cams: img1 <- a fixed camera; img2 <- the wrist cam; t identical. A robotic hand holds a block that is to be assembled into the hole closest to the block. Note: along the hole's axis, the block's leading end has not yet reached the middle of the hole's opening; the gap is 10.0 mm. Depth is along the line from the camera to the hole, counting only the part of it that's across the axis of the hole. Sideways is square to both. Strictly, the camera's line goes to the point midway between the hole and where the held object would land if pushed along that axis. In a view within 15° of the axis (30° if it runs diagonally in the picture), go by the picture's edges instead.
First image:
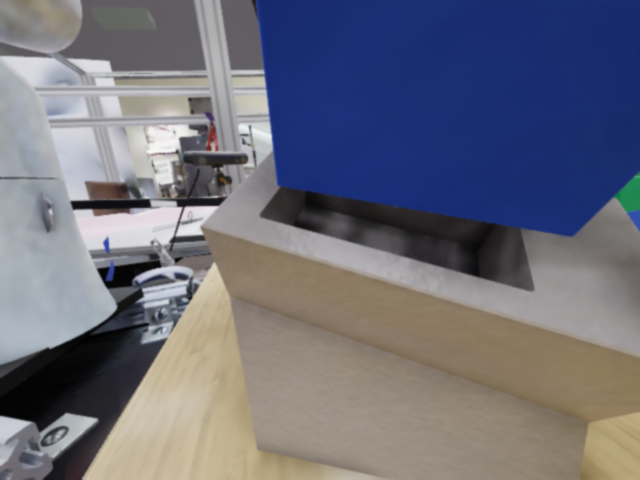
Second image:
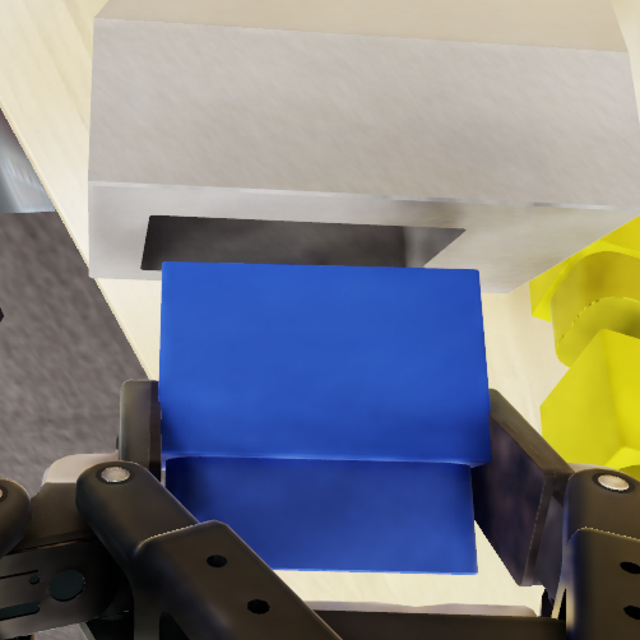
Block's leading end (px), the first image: (413, 172)
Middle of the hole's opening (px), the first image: (392, 207)
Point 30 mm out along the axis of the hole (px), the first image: (428, 89)
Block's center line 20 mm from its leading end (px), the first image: (440, 85)
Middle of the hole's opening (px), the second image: (291, 251)
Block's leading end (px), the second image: (307, 290)
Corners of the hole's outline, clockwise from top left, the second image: (149, 214), (468, 228), (406, 280), (140, 270)
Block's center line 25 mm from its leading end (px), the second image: (310, 403)
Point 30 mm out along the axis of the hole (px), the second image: (295, 383)
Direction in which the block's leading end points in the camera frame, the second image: [0.02, -0.96, 0.27]
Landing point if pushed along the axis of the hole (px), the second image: (306, 246)
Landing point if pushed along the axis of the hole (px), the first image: (403, 202)
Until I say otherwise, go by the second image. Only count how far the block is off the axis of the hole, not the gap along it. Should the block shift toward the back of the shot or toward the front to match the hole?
Toward the back
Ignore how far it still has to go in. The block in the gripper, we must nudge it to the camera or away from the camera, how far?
Away from the camera, 2.4 mm.
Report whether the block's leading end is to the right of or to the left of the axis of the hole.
Right
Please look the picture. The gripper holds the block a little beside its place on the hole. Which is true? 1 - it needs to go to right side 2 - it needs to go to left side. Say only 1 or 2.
2
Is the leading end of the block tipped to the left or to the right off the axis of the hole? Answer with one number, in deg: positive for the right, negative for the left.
0.7
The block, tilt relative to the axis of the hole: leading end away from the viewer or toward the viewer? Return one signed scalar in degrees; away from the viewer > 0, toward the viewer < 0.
1.0
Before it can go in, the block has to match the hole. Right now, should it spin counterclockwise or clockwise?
clockwise
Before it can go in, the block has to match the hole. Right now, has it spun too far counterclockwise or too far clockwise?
counterclockwise
